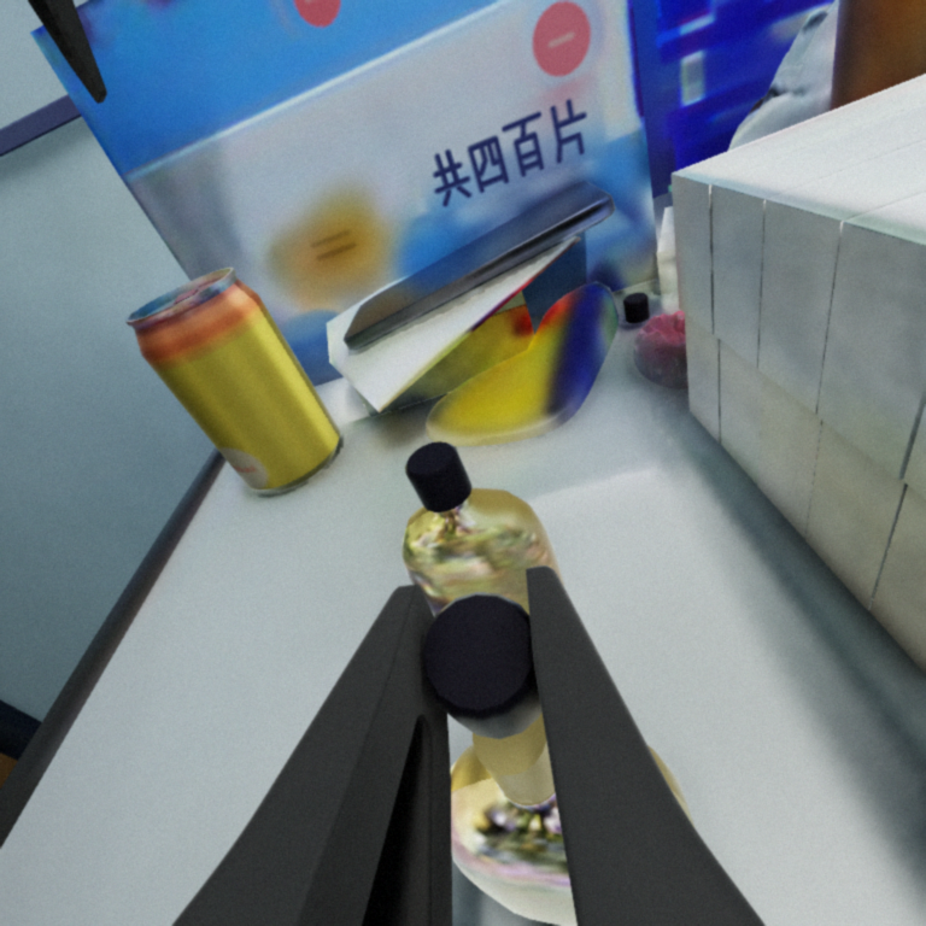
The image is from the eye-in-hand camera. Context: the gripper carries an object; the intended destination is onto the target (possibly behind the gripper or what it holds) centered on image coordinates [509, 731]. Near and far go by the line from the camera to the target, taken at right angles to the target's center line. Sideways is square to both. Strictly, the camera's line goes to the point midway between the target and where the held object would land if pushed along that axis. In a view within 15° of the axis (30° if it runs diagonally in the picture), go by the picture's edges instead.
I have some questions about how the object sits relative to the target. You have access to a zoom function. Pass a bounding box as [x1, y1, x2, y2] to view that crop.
[350, 520, 620, 790]
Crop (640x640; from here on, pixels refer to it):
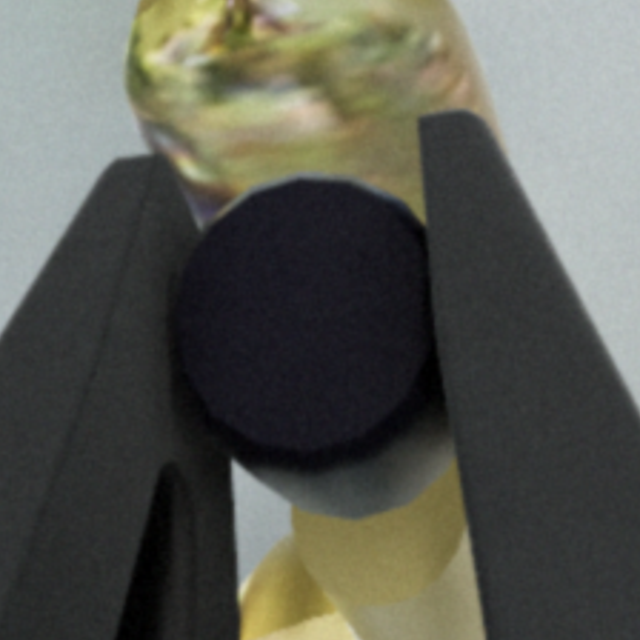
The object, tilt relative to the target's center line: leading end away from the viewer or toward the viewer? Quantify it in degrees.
away, 16 degrees
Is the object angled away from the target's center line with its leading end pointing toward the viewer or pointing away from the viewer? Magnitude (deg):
away, 16 degrees
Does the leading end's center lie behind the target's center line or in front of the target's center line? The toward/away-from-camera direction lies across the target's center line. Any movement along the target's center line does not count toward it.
behind
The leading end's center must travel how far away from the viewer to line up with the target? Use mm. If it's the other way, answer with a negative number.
-1.9
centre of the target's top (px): (377, 503)
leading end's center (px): (348, 376)
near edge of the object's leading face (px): (424, 496)
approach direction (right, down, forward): [0.33, 0.75, 0.58]
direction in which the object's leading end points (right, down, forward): [0.21, 0.59, 0.78]
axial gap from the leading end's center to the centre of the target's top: 10.1 mm
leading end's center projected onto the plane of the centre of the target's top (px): (393, 453)
